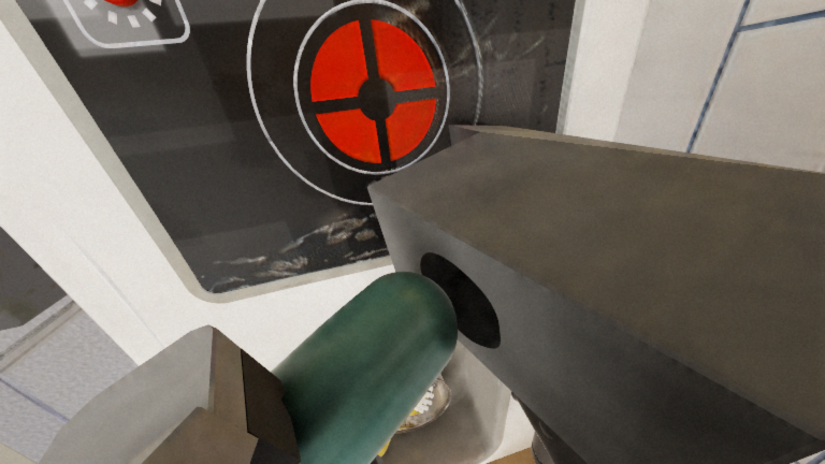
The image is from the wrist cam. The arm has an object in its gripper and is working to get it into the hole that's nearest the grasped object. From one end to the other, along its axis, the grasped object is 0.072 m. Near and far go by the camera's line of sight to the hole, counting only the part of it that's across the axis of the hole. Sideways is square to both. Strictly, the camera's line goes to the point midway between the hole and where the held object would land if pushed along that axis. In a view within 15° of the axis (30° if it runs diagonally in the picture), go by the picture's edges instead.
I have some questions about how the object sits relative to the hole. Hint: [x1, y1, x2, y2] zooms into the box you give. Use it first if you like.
[240, 104, 600, 464]
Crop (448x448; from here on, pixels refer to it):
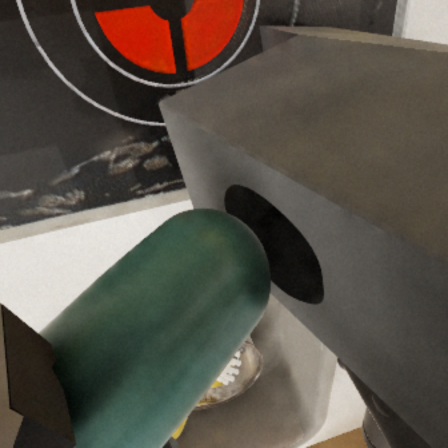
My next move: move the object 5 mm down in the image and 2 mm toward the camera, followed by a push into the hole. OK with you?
No. Swing the object's tail end 8.1° up in the image, pivoting on its leading end. Then make that move, and push it straight in.
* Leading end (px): [246, 230]
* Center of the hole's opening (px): [269, 245]
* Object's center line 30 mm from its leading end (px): [117, 366]
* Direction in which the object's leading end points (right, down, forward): [0.69, -0.59, 0.41]
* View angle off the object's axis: 70.0°
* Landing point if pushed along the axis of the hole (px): [251, 227]
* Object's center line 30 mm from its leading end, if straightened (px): [101, 342]
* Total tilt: 8.2°
